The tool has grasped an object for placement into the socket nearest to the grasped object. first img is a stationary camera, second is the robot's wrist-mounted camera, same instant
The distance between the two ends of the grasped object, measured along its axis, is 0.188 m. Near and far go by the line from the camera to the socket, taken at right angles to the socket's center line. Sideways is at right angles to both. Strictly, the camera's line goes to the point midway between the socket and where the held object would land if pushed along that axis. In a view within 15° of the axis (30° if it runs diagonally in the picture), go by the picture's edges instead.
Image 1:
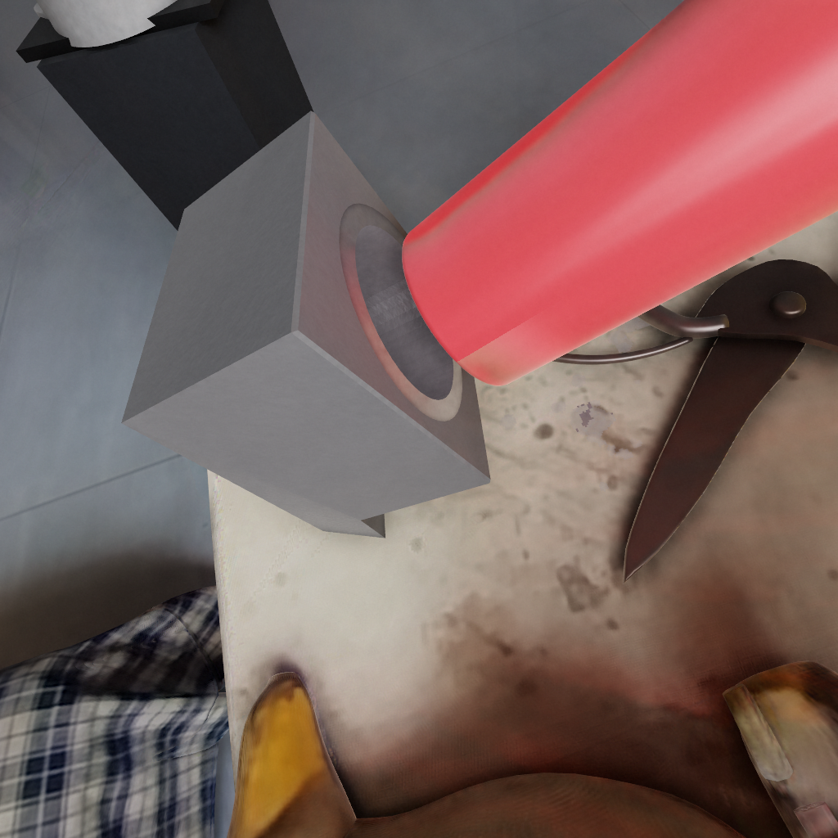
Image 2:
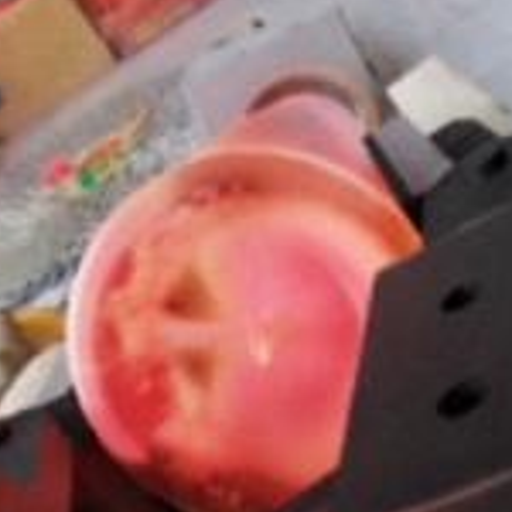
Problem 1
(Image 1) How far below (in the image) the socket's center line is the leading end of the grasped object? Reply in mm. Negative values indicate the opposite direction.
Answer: 4
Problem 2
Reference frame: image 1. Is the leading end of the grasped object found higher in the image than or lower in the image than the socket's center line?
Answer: lower
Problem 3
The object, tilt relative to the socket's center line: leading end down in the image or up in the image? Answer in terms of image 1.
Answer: down
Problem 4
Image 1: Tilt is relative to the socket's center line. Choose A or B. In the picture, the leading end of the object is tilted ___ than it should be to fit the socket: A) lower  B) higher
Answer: A
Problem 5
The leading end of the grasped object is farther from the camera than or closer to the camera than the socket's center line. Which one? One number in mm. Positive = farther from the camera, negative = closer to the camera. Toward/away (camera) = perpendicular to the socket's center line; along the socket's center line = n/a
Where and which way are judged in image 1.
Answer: 2
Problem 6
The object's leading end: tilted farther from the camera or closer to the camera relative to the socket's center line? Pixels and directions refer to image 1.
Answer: farther
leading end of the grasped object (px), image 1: (460, 309)
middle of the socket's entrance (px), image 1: (411, 313)
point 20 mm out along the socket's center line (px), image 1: (497, 271)
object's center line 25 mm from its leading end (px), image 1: (568, 234)
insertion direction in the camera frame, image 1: [-0.85, 0.32, 0.41]
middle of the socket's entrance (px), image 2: (304, 132)
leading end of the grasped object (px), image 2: (306, 153)
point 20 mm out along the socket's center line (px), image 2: (307, 149)
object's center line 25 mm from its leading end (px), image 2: (304, 161)
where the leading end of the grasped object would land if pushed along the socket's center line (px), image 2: (305, 144)
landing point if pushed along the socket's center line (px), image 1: (420, 328)
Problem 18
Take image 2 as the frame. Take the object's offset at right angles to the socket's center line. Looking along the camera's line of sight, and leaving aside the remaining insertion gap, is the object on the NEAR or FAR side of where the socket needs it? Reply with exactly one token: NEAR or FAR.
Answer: FAR
